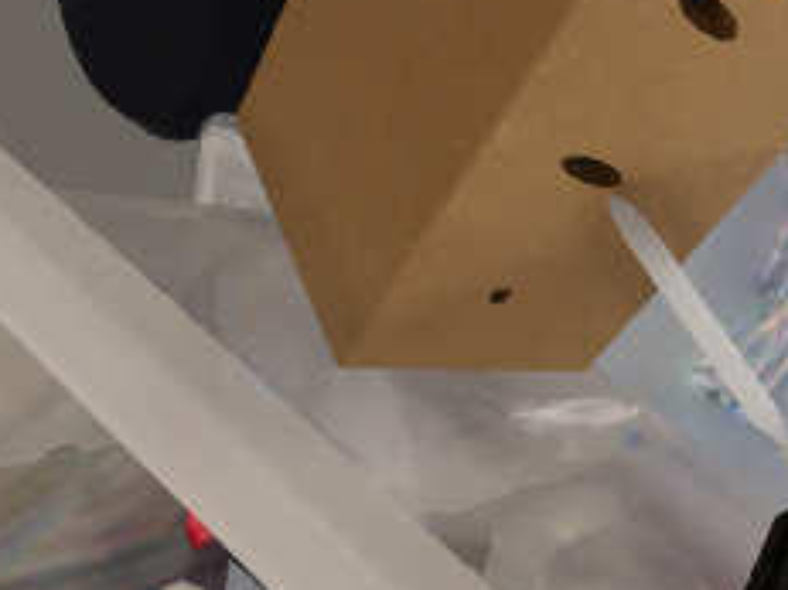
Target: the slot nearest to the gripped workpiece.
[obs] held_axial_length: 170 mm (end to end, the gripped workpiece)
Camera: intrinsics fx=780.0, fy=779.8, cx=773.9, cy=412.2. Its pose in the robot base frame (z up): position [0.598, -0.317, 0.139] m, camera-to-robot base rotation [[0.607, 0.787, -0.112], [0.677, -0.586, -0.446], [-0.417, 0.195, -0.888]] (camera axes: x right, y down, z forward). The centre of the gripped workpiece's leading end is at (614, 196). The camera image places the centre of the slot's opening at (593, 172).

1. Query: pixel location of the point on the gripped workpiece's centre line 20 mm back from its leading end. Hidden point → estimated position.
(709, 334)
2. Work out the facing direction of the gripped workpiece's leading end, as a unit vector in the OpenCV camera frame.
[-0.57, -0.82, 0.01]
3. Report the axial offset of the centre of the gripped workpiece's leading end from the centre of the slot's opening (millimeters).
0
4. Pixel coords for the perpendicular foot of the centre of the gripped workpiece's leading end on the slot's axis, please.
(594, 174)
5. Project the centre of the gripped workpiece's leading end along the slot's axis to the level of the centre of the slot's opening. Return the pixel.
(612, 194)
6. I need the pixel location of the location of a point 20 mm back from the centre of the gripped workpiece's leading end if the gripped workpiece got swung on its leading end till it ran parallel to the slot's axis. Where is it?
(692, 327)
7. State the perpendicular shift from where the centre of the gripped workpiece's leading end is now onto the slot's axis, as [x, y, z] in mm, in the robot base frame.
[-1.1, 2.1, 4.7]
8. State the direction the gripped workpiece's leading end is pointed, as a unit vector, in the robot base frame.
[-0.99, 0.09, 0.07]
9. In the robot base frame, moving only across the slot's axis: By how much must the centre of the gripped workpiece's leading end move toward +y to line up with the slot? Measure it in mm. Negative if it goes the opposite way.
2
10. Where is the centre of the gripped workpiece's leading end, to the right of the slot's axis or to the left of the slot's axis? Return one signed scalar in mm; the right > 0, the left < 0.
1
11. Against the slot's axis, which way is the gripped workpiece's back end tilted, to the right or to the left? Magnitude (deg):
4 degrees right
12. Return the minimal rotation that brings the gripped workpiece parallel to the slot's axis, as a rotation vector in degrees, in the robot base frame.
[-1, -17, 5]
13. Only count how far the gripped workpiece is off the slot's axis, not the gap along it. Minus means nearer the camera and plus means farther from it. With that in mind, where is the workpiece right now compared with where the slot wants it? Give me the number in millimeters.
+5 mm
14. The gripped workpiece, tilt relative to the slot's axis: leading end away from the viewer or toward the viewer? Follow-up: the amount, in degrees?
17 degrees toward
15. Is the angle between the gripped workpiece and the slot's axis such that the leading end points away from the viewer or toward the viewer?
Toward
